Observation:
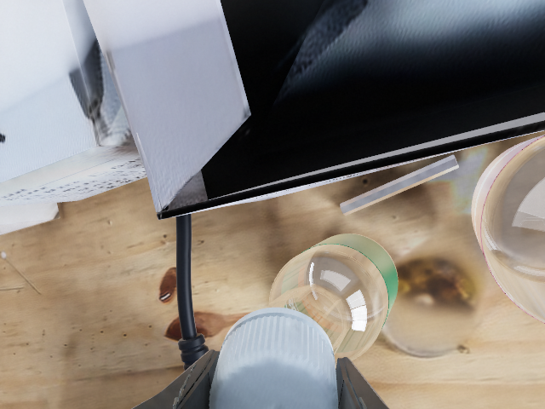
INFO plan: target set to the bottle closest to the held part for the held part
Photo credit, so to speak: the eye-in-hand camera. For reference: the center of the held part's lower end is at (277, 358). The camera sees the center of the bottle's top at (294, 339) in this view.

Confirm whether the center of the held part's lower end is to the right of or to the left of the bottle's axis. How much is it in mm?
Left, 0.1 mm

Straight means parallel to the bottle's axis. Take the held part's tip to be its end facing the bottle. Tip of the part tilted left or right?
Left

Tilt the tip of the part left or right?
Right

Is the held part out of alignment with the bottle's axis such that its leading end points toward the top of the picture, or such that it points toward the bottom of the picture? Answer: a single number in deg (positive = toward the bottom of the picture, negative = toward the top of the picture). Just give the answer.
-11

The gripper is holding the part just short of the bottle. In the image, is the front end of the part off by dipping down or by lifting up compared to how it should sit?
up

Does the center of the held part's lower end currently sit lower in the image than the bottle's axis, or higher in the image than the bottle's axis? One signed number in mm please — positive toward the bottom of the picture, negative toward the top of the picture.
0.4

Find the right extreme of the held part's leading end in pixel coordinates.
(334, 357)

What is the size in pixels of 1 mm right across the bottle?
3.1

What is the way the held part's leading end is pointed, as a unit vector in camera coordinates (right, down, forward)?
[0.06, -0.26, 0.96]

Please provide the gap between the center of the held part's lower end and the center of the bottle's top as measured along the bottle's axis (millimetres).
16.6 mm

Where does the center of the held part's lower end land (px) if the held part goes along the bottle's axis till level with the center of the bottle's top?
(293, 340)
